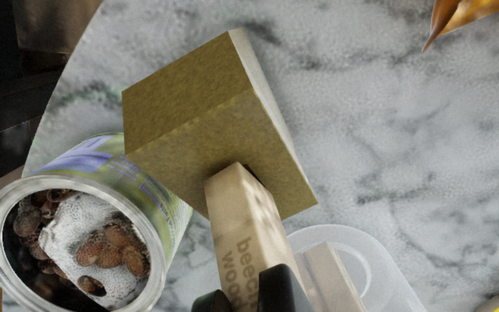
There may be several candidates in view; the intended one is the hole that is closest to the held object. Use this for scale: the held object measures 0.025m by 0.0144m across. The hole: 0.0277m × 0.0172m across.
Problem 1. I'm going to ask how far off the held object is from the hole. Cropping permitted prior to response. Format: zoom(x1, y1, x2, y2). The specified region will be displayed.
zoom(120, 72, 360, 312)
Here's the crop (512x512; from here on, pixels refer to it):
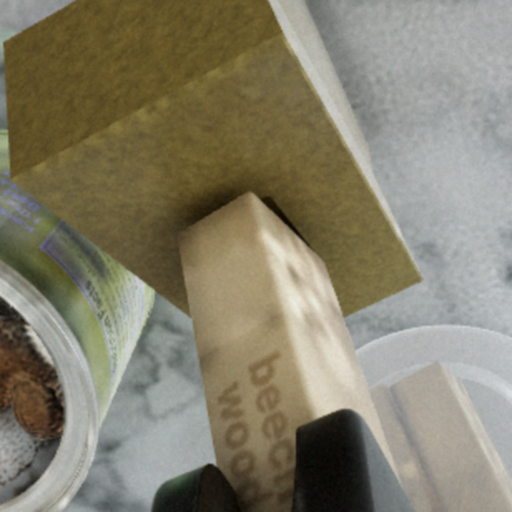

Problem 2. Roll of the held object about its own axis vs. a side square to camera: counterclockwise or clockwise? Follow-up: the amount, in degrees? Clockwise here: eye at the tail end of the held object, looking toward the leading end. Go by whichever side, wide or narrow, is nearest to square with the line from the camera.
counterclockwise, 23 deg

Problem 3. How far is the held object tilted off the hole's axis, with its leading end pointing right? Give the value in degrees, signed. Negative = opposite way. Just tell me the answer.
+2

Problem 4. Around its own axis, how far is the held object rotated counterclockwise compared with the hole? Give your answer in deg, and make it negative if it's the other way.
+6

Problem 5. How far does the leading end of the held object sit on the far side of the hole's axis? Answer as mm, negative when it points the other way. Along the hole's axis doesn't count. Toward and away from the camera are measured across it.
-7.0

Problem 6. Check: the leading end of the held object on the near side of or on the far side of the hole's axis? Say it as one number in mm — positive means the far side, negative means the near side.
-7.0

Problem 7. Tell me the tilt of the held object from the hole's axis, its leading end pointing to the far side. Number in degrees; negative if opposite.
+5

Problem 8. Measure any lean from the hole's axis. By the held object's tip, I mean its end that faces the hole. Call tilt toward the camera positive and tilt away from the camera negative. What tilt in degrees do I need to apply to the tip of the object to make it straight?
+5°
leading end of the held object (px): (254, 247)
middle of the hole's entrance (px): (257, 255)
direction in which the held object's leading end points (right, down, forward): [-0.22, -0.69, 0.69]
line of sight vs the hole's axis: 56 deg
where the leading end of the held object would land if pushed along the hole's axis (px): (249, 233)
